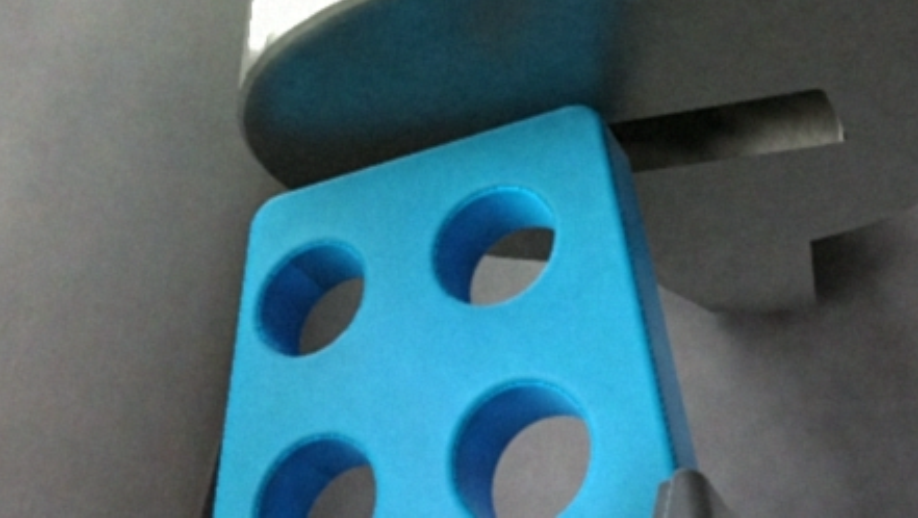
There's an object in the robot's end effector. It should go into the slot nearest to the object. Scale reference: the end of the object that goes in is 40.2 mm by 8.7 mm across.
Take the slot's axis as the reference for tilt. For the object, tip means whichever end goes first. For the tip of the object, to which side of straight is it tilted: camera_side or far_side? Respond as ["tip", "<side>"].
["tip", "far_side"]

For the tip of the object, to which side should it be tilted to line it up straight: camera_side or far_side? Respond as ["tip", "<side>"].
["tip", "camera_side"]

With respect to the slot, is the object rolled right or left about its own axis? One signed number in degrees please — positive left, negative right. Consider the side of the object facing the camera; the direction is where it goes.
-1

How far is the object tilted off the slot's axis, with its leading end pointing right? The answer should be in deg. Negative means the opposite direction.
-5

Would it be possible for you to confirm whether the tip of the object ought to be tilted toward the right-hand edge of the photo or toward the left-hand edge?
It ought to be tilted toward the right-hand edge.

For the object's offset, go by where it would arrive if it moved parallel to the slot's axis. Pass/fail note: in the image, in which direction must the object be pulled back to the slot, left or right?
Right

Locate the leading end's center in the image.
(430, 170)

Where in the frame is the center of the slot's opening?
(613, 150)

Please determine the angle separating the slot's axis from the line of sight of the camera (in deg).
67°

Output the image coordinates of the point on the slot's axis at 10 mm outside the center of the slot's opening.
(617, 242)

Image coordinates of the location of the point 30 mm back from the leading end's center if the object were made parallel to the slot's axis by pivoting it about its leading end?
(419, 475)

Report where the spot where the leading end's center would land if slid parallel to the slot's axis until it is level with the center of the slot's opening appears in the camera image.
(431, 144)
